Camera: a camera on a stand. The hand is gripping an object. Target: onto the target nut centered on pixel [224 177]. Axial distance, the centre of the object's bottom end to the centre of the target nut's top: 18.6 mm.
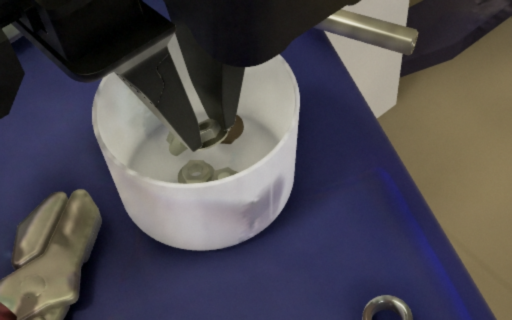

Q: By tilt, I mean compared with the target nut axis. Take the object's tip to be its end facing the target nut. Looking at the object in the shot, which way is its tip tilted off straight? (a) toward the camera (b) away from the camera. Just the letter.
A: a
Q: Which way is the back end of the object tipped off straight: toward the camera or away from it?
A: The back end is tipped away from the camera.
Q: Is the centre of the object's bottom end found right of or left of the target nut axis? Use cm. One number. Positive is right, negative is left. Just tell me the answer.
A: -0.32
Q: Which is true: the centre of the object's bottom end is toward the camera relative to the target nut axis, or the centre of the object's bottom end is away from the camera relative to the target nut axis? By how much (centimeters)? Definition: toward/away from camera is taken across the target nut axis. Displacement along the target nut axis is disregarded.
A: 0.41 cm away
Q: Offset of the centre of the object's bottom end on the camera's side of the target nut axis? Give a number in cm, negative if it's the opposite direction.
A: -0.41
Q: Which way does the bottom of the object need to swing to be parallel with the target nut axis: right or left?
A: left
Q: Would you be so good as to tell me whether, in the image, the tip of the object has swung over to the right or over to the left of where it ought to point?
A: It has swung 16° over to the right.
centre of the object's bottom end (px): [209, 139]
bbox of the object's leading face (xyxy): [191, 127, 228, 150]
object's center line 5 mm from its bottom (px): [203, 126]
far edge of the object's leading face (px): [211, 129]
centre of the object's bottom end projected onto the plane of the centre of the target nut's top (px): [214, 169]
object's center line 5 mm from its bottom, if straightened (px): [208, 130]
